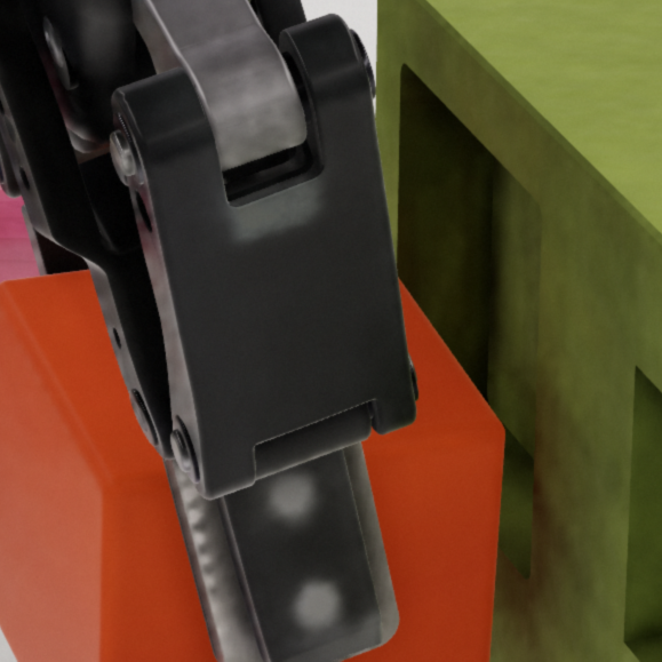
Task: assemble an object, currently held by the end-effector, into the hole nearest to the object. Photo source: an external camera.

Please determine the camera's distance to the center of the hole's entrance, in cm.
59.9 cm
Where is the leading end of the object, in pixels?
(428, 494)
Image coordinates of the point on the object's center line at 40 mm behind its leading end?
(121, 542)
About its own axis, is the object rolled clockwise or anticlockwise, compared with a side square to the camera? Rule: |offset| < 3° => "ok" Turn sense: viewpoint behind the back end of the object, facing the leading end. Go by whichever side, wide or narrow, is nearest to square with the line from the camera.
clockwise
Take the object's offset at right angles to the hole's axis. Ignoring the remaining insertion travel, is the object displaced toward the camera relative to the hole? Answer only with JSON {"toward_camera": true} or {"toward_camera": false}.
{"toward_camera": true}
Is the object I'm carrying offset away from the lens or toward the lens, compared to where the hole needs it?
It's offset toward the lens.
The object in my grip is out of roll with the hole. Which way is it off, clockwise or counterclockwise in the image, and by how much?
Clockwise, by 6°.
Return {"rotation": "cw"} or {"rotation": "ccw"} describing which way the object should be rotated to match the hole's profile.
{"rotation": "ccw"}
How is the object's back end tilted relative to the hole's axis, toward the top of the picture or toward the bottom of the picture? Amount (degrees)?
down, 1°
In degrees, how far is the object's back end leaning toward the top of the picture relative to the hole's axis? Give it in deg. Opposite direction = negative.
-1
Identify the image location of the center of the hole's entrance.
(464, 317)
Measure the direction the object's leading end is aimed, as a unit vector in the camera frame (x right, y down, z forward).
[0.93, -0.13, 0.35]
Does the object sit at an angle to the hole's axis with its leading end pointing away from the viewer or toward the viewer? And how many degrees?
0°
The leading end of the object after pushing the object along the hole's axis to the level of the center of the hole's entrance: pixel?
(494, 484)
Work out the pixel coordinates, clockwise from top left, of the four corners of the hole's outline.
(400, 58), (542, 205), (530, 585), (393, 417)
